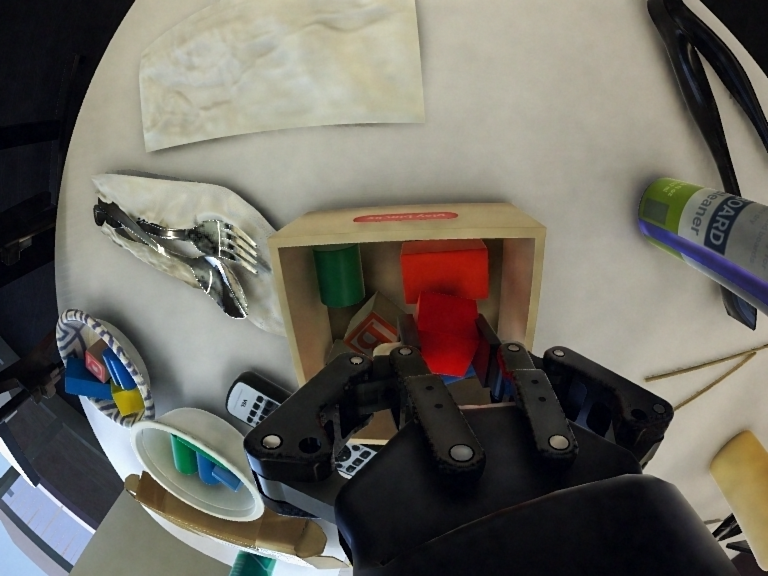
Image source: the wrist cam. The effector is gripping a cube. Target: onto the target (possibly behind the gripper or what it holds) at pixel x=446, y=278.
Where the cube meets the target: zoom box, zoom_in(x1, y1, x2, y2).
zoom_in(330, 200, 530, 400)
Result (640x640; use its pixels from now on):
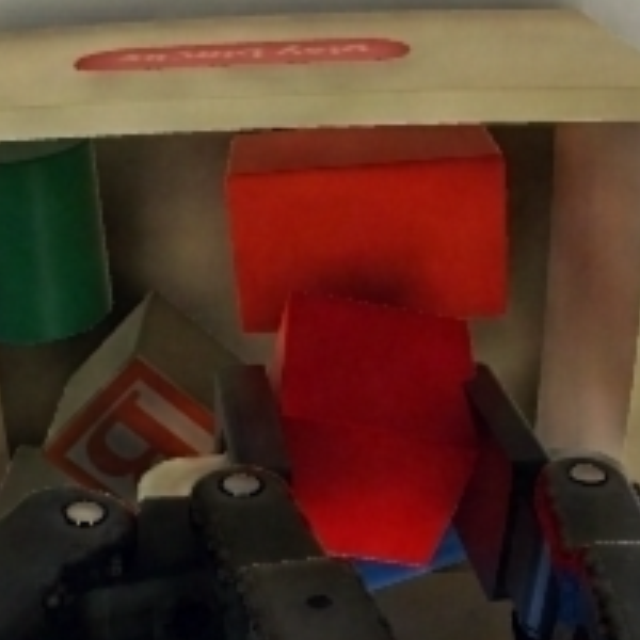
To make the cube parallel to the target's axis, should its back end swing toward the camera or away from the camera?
toward
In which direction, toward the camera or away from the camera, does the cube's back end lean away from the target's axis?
away
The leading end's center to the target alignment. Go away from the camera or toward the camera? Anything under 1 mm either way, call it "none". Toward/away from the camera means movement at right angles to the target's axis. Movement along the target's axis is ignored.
toward
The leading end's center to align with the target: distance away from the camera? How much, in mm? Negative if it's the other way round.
-16.5
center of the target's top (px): (371, 250)
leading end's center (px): (360, 367)
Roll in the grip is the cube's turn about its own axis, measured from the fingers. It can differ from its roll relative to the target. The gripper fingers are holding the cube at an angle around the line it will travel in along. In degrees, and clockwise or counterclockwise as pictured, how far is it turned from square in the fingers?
6 degrees, clockwise
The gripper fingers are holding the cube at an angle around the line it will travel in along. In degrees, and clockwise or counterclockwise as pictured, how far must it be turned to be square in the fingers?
6 degrees, counterclockwise
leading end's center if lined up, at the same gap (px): (375, 273)
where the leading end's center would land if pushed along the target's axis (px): (357, 341)
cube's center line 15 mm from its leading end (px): (360, 432)
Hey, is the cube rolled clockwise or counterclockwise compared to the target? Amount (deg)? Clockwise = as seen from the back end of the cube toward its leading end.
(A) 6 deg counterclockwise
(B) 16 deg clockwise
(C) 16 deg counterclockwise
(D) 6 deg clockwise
B
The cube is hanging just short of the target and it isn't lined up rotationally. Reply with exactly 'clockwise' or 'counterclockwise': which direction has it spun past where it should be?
clockwise
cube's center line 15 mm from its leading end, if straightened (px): (365, 412)
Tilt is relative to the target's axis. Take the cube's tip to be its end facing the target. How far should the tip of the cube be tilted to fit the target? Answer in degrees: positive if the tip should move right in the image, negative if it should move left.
-5°
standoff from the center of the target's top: 10.1 mm
